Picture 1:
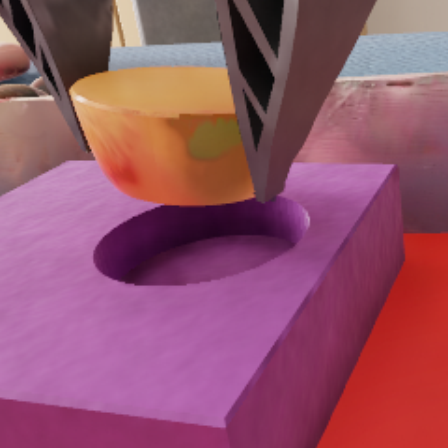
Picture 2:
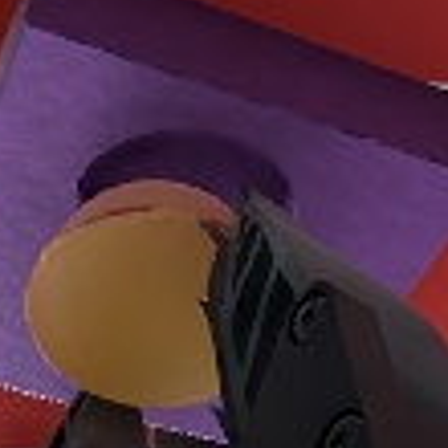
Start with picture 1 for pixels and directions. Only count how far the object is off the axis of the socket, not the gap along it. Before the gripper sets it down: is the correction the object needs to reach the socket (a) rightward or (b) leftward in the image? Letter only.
b
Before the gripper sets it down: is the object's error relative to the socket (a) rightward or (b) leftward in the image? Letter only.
a
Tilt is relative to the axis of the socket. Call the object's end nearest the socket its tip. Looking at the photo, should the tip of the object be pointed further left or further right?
It should be pointed further right.
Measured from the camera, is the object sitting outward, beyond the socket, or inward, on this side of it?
Outward
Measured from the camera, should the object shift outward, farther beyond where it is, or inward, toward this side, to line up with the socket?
Inward
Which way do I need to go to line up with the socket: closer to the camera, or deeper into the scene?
Closer to the camera.
